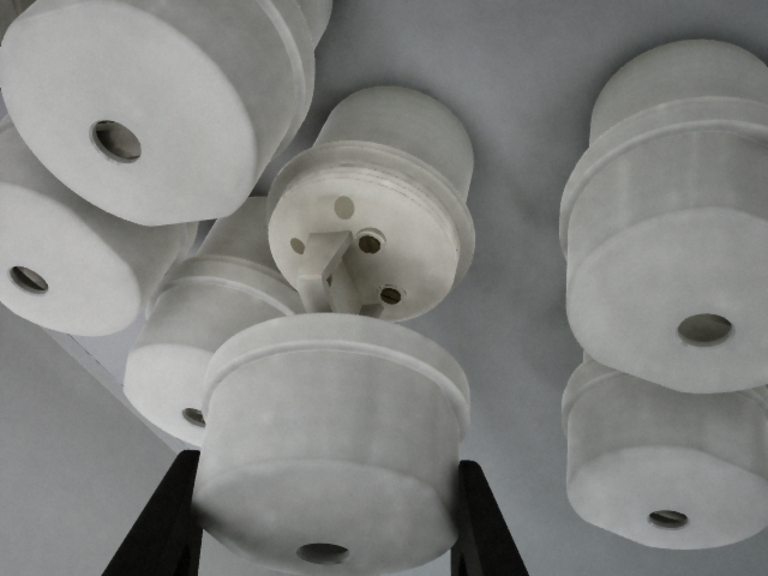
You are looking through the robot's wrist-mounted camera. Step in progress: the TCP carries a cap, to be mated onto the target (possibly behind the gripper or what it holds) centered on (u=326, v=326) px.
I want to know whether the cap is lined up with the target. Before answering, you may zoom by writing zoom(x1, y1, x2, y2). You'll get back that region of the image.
zoom(160, 226, 510, 576)
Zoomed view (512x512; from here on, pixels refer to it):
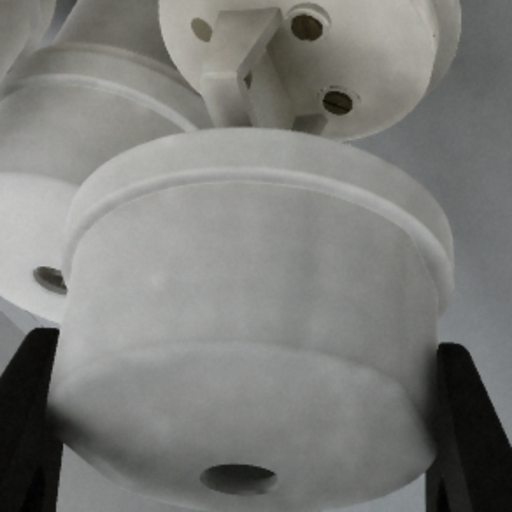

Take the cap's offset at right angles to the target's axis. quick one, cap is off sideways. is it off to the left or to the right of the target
to the right

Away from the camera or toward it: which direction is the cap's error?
Away from the camera.

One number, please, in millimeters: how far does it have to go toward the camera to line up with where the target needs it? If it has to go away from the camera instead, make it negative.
+0.8 mm

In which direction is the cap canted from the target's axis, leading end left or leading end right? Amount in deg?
11° left
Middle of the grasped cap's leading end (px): (260,246)
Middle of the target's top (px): (243,147)
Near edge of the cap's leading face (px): (304,130)
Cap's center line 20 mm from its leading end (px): (248,387)
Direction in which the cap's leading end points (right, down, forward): [0.03, -0.75, 0.66]
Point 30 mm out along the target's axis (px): (176,330)
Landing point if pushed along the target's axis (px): (286,165)
